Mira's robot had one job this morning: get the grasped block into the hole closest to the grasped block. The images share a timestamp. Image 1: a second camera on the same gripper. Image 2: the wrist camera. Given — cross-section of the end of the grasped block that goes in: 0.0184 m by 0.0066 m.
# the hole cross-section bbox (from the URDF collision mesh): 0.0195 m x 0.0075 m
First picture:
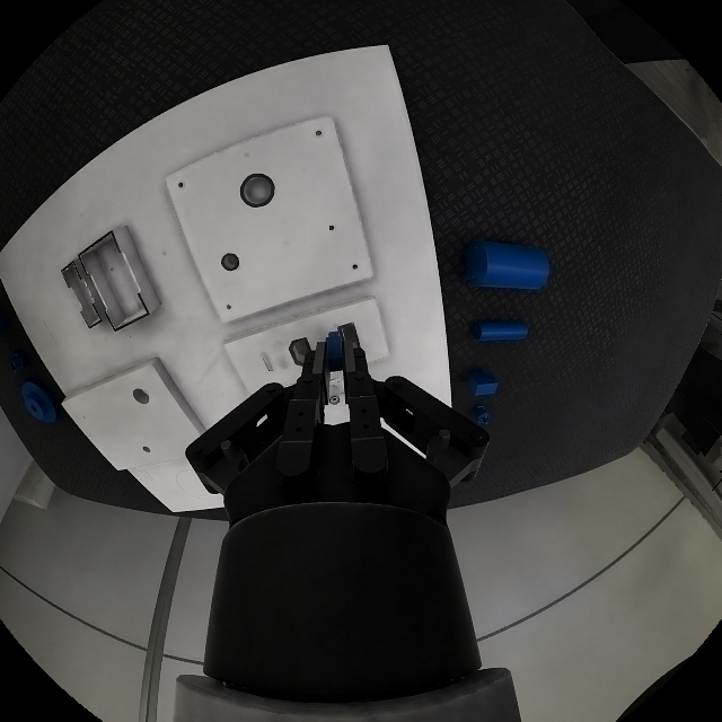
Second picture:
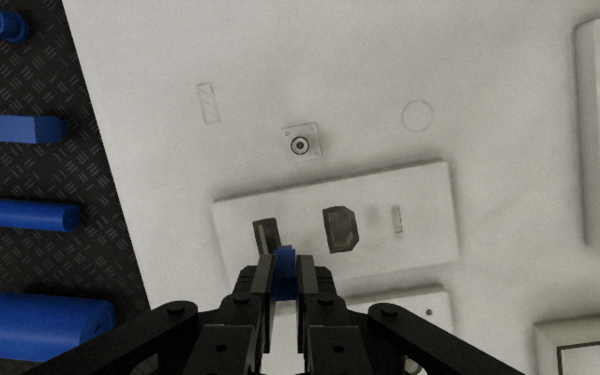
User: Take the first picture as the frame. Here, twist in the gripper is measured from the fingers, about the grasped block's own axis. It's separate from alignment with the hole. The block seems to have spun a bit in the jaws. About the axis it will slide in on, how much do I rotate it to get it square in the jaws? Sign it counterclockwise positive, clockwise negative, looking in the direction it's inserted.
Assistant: -6°
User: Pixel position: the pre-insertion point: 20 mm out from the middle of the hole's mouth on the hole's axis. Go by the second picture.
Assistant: [262, 257]
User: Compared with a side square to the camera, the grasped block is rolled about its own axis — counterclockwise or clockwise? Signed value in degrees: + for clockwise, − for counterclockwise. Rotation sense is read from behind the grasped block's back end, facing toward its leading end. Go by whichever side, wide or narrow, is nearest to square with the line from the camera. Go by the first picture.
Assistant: -11
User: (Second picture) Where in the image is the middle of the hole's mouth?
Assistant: [268, 242]
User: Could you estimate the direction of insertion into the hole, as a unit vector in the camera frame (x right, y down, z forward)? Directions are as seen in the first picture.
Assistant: [-0.14, -0.53, 0.83]
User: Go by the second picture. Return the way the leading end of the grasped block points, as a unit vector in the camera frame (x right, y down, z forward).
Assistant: [-0.02, -0.17, 0.98]
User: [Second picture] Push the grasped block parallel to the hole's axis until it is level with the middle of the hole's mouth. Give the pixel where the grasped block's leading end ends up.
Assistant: [289, 252]
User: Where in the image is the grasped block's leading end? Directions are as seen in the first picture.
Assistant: [336, 343]
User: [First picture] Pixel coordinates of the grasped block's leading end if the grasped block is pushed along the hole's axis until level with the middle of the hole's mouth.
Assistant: [334, 333]
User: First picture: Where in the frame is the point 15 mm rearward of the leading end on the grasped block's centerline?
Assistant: [335, 355]
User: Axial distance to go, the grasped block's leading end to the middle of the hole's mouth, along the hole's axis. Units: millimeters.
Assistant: 14 mm
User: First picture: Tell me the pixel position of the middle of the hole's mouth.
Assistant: [349, 338]
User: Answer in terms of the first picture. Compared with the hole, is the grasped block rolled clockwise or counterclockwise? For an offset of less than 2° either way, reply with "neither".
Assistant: Clockwise
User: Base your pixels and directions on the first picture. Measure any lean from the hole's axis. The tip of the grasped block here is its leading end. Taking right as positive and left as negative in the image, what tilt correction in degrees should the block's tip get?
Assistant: -5°
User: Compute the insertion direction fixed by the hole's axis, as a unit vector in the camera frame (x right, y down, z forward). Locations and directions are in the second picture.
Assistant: [0.06, -0.19, 0.98]
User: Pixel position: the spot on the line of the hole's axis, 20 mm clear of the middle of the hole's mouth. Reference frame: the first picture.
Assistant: [352, 352]
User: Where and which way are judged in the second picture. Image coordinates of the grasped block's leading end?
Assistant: [286, 264]
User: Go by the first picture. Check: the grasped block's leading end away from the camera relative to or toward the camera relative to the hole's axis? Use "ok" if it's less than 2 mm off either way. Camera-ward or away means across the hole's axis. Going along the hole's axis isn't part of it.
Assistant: Toward
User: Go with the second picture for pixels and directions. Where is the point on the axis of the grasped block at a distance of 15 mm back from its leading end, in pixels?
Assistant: [286, 277]
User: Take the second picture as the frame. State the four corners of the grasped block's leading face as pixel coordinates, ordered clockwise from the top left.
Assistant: [277, 245], [292, 244], [295, 281], [281, 283]
